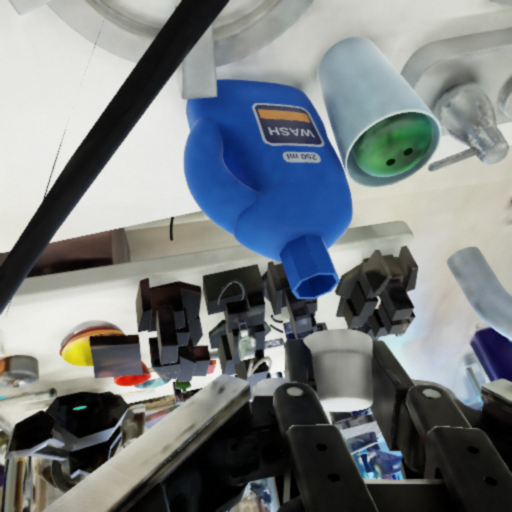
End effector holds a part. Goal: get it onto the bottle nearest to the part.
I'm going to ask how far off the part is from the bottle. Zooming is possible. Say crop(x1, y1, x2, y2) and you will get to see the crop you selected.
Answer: crop(240, 220, 460, 440)
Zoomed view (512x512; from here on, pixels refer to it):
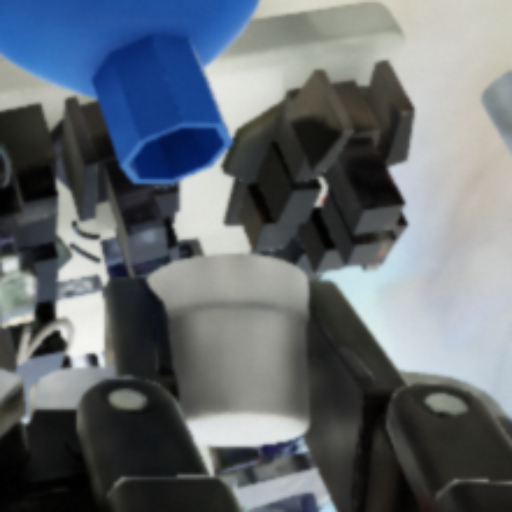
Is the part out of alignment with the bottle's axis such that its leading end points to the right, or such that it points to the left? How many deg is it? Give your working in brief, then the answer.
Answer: Leading end at [225, 283]
20 mm back along its center line: [234, 411]
If it were straight, that would be at [270, 405]
The difference has a component of 35.4 px to the left
At about 6.78 px/mm, that's 35.4 / 6.78 = 5.2 mm
Its tail end leans asin(5.2 / 20) = 15° that way, so its leading end points to the right
Answer: Right, 15°
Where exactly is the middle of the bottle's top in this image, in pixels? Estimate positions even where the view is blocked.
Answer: [177, 154]
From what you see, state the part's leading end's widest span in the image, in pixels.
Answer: 162 px
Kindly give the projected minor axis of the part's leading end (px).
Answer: 57 px
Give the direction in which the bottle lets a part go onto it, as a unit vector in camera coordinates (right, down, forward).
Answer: [-0.23, -0.80, 0.56]
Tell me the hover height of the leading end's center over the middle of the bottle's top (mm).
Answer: 24.5 mm
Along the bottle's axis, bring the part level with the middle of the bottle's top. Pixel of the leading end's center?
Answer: [178, 154]
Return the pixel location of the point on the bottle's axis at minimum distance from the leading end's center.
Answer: [224, 283]
